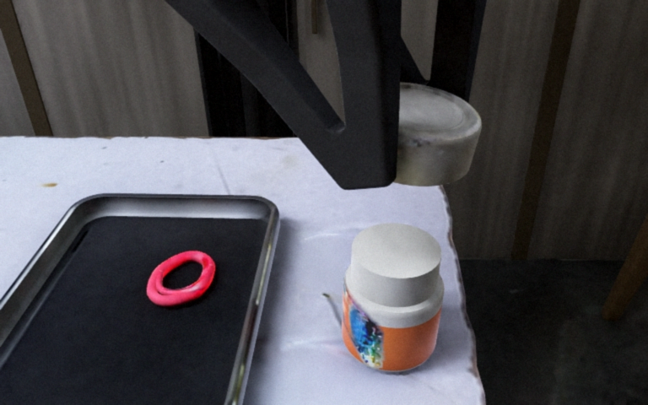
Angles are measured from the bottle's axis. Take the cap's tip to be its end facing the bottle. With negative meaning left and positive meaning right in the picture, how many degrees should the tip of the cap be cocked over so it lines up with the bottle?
6°
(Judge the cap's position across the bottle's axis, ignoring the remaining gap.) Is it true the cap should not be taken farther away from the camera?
Yes
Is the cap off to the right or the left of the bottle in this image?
The right
